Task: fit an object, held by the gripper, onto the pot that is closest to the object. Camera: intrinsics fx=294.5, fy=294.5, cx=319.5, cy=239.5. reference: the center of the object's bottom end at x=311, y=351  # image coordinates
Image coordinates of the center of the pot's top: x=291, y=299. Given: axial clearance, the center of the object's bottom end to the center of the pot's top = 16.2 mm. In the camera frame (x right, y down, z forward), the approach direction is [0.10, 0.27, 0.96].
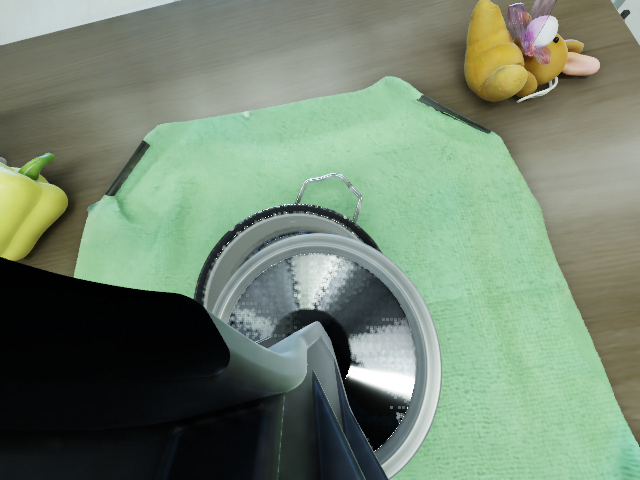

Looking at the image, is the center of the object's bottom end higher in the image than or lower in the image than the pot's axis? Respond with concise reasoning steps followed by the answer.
Leading end at x=311, y=351, pot at x=291, y=299
Gap along the axis ≈ 16.2 mm
Pushed straight on, it lands at x=315, y=348
Its miss has a component of 49.0 px down in the image
Scale that way ≈ 2.21 px/mm
Offset = 49.0 / 2.21 = 22.2 mm
Answer: Lower
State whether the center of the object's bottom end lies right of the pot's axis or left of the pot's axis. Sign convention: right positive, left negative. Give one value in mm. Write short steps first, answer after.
Leading end at x=311, y=351, pot at x=291, y=299
Gap along the axis ≈ 16.2 mm
Pushed straight on, it lands at x=315, y=348
Its miss has a component of 25.3 px right
Scale that way ≈ 2.1 px/mm
Offset = 25.3 / 2.1 = 12.0 mm
Answer: +12.0
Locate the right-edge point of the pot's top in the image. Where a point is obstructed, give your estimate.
x=397, y=298
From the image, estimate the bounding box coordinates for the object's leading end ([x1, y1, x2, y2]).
[218, 249, 422, 476]
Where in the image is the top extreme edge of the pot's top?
x=293, y=202
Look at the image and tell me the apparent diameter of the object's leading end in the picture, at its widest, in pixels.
228 px
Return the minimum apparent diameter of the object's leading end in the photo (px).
204 px
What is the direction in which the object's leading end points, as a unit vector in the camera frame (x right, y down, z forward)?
[0.27, 0.24, 0.93]
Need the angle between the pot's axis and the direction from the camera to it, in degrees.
12 degrees
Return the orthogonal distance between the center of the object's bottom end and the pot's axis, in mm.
25.3 mm
